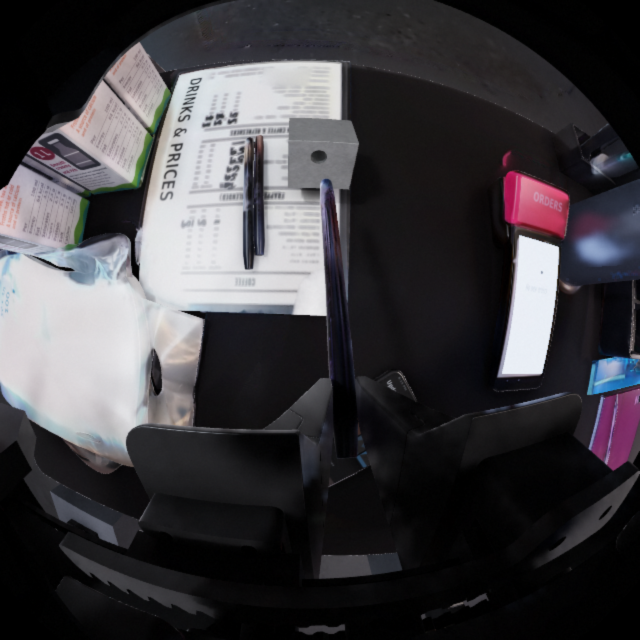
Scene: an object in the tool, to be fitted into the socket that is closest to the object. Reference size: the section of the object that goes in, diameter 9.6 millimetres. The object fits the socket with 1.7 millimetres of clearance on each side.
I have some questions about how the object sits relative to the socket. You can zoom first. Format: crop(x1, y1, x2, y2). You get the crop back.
crop(280, 120, 390, 230)
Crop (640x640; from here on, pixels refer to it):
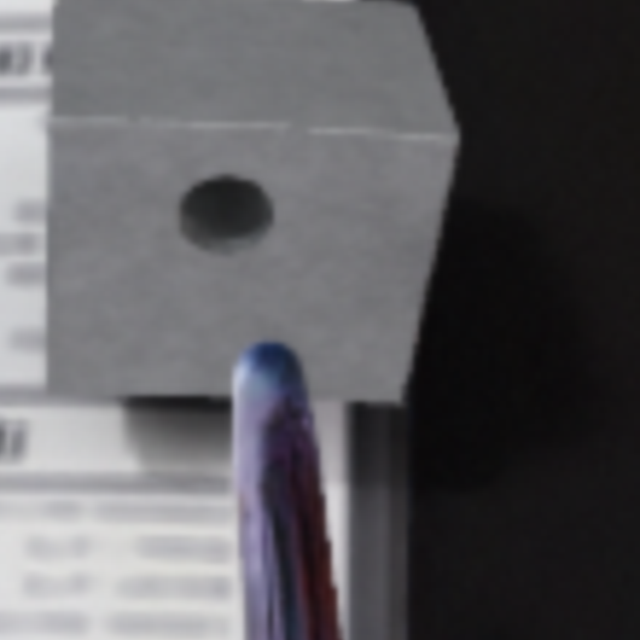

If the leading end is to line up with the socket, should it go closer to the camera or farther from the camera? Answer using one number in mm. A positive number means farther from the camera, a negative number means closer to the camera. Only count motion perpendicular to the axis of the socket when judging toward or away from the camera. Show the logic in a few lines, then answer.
Leading end at [268, 366], socket at [225, 215]
Gap along the axis ≈ 35.1 mm
Pushed straight in, it lands at [246, 209]
Its miss has a component of 3.8 px closer to the camera
Scale that way ≈ 6.03 px/mm
Offset = 3.8 / 6.03 = 0.6 mm
=> 0.6

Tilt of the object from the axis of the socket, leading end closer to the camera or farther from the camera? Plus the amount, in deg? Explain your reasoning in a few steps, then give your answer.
If it were straight, the object would be seen about 38° from end-on
It's seen about 33° from end-on
Its tail end leans 38 - 33 = 5° closer to the camera, so its leading end points farther from the camera
=> 5° farther
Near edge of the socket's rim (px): [219, 176]
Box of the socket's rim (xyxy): [175, 176, 274, 253]
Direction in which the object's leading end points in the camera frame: [-0.04, -0.87, 0.49]
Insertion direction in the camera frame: [-0.06, -0.91, 0.41]
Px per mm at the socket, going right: 7.6
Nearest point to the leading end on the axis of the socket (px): [243, 372]
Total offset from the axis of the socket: 3.0 mm
